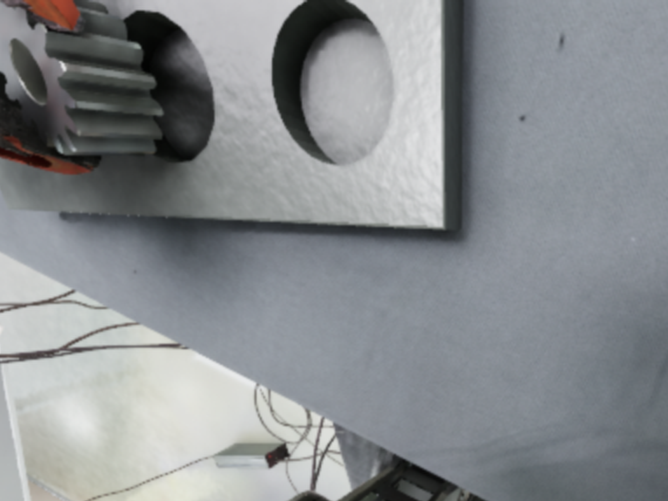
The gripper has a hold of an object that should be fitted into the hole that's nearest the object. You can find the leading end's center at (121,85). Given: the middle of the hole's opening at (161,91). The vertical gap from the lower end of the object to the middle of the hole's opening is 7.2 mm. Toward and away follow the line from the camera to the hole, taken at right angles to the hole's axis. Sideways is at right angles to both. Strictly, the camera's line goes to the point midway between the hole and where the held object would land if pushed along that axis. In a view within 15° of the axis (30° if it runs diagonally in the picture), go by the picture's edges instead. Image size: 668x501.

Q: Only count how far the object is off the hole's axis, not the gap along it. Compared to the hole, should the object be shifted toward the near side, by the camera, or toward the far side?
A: Toward the near side, 9 mm.
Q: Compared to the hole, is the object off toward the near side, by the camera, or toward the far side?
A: Toward the far side, 9 mm.
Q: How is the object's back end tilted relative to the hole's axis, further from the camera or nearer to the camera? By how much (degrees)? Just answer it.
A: Further, 10°
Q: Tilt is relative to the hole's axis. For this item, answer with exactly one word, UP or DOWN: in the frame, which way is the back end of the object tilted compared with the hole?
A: DOWN
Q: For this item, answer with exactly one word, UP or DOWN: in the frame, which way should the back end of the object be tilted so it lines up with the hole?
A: UP
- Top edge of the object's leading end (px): (99,2)
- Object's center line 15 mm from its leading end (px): (68,78)
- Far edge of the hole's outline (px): (109,74)
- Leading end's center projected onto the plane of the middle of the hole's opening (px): (141,91)
